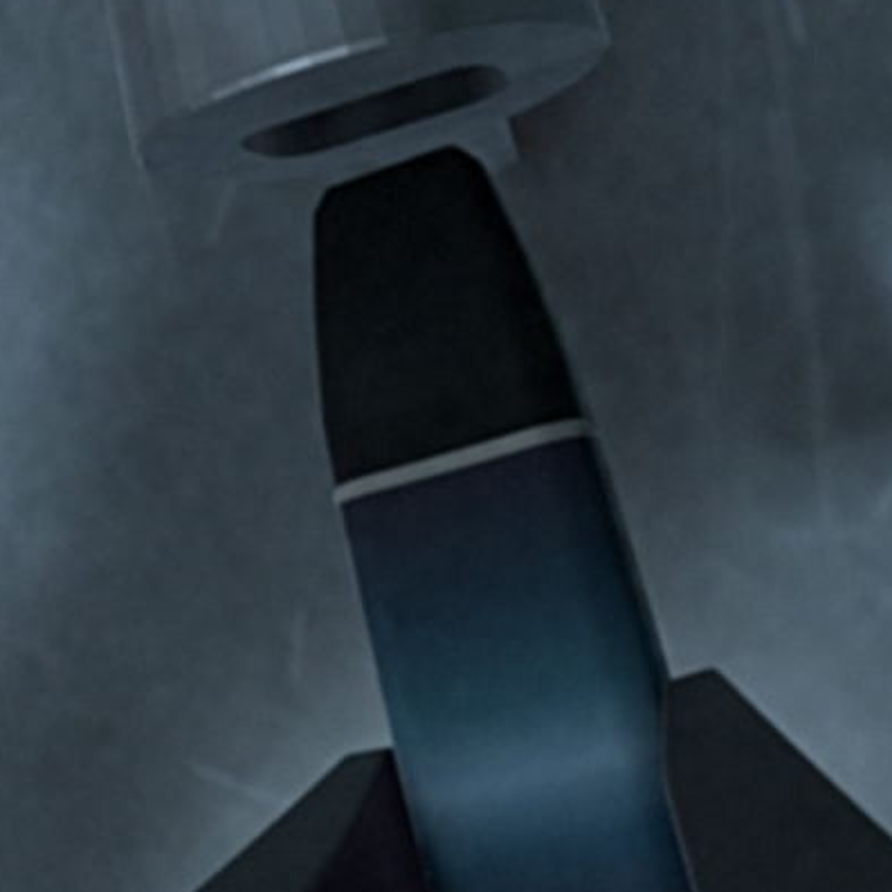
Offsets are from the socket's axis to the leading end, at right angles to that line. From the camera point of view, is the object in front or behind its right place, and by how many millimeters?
In front, 3.6 mm

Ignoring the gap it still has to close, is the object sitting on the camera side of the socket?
Yes

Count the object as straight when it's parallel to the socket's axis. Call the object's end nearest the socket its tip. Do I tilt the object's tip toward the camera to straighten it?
Yes.

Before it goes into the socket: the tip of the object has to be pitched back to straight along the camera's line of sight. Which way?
Toward the lens
